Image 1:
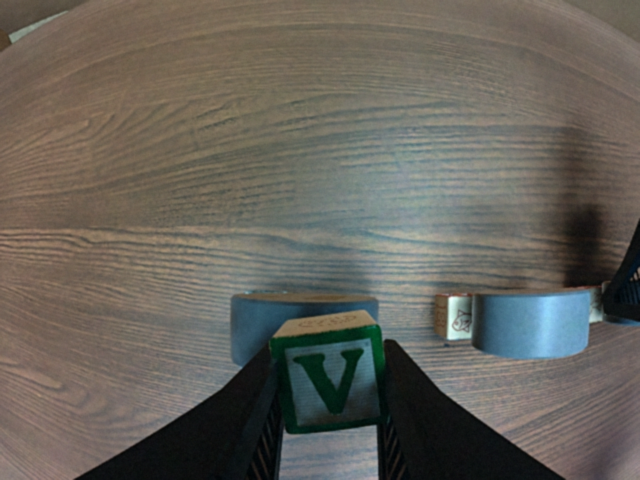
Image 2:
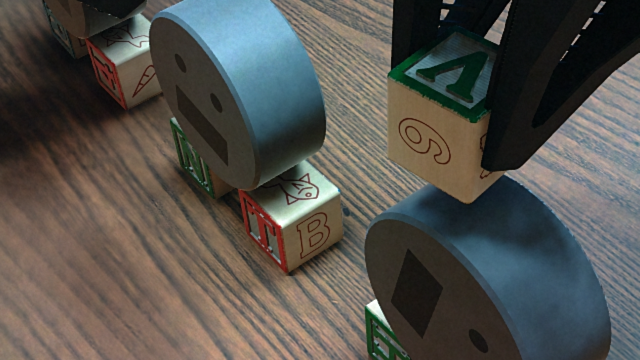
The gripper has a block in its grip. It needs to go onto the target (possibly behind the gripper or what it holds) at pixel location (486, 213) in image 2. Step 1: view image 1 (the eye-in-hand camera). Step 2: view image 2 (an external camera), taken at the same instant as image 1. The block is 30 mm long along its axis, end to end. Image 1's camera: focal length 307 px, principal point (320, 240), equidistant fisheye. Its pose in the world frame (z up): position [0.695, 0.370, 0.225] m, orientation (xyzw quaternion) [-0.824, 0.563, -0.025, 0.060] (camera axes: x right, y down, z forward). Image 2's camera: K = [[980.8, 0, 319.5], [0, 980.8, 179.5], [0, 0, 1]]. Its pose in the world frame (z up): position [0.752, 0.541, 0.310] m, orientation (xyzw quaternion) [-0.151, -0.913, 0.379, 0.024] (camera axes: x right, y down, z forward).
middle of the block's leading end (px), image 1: (331, 354)
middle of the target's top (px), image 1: (296, 343)
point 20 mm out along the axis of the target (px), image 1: (290, 355)
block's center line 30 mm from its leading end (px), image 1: (331, 384)
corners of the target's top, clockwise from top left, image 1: (275, 302), (319, 303), (318, 381), (275, 379)
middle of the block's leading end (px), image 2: (458, 153)
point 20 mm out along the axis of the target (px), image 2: (490, 162)
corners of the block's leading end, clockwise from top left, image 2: (384, 157), (449, 105), (532, 149), (468, 207)
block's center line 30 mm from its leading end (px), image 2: (464, 69)
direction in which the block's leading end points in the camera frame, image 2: [0.05, 0.71, 0.70]
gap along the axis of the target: 12.6 mm
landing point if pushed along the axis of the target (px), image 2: (457, 185)
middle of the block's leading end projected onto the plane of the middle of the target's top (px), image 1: (330, 347)

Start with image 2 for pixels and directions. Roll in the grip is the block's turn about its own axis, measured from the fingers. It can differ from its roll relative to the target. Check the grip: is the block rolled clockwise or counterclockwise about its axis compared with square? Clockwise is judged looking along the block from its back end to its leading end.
counterclockwise

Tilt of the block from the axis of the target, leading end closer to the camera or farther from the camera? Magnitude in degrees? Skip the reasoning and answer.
closer, 0.9 deg

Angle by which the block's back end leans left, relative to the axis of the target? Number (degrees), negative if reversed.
-1.2

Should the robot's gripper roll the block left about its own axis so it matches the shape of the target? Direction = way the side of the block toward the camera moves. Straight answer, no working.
yes

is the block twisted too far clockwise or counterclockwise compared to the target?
counterclockwise

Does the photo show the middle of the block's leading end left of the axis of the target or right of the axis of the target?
left

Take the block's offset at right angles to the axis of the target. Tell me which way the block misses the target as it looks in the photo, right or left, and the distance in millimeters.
Left, 8.9 millimeters

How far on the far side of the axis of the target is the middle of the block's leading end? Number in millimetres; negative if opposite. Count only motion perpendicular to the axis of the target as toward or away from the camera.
10.2

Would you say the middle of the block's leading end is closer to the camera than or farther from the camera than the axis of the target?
farther
